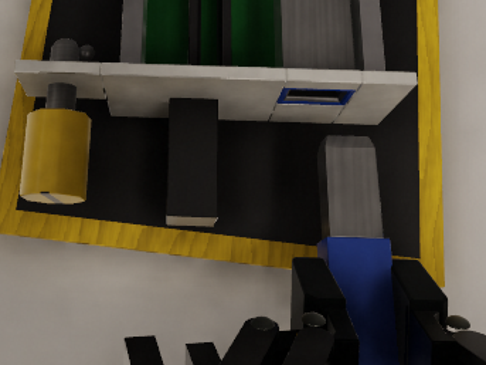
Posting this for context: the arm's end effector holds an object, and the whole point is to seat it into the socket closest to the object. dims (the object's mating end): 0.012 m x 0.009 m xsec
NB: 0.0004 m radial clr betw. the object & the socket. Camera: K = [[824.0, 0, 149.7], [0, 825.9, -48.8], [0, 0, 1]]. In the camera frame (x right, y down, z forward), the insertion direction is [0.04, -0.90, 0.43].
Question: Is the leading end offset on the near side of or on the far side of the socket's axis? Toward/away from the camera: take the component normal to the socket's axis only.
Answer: Far side
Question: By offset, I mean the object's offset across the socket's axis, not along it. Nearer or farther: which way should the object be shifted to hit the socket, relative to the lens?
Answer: Nearer
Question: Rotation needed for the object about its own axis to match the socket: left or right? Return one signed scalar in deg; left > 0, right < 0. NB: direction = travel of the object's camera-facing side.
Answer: 1
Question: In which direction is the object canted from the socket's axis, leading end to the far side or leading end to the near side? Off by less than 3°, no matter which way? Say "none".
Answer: none
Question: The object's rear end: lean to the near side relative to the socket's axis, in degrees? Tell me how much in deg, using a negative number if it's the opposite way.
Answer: 0
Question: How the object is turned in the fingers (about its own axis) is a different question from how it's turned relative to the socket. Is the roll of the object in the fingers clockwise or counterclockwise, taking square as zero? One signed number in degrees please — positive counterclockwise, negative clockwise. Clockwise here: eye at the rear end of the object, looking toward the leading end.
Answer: -1
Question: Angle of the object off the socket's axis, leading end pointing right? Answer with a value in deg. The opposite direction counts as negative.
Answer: -1
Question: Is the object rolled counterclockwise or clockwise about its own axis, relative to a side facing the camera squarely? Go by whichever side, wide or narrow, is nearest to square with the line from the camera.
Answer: Clockwise
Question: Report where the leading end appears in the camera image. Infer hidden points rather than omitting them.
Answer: (344, 139)
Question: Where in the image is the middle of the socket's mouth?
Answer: (315, 97)
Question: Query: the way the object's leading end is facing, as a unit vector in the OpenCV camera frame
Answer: [0.03, -0.90, 0.44]
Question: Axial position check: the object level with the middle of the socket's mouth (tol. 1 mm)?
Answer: No
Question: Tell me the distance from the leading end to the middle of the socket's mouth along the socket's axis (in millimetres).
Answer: 8.9 mm
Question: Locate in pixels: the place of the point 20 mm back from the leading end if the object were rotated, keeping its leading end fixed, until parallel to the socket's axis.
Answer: (350, 226)
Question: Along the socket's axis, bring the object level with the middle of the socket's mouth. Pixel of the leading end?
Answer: (342, 102)
